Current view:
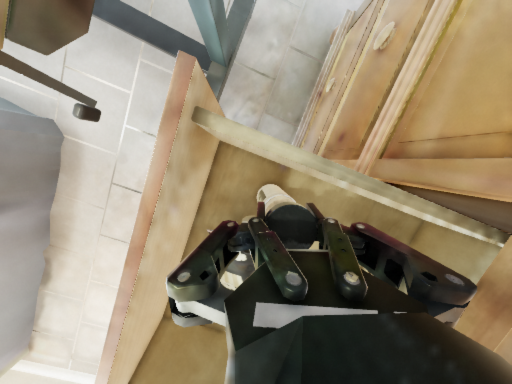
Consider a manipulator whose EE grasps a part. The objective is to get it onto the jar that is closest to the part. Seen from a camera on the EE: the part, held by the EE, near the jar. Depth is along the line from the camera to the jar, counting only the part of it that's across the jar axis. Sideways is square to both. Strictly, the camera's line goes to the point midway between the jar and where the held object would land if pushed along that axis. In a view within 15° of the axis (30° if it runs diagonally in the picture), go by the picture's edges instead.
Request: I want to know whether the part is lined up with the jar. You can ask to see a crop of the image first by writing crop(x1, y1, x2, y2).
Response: crop(220, 180, 320, 280)
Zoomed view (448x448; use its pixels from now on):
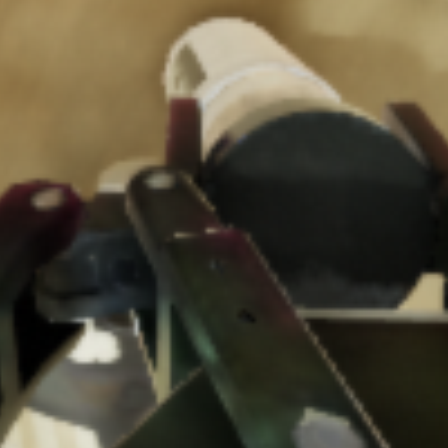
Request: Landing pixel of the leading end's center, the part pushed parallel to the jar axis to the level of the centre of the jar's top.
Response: (280, 166)
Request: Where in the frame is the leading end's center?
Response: (303, 205)
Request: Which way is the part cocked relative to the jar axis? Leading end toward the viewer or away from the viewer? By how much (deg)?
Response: Away, 4 degrees
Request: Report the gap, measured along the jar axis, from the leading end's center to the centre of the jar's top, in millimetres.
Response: 22 mm
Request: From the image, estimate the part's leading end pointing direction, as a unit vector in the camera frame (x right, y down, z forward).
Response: [-0.01, -0.14, 0.99]
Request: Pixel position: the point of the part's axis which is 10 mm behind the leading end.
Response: (315, 223)
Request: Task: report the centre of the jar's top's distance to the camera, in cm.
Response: 16.9 cm
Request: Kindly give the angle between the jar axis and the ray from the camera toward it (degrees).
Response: 24 degrees
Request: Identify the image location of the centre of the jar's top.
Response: (281, 167)
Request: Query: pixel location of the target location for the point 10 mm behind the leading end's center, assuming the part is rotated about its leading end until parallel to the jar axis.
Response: (317, 227)
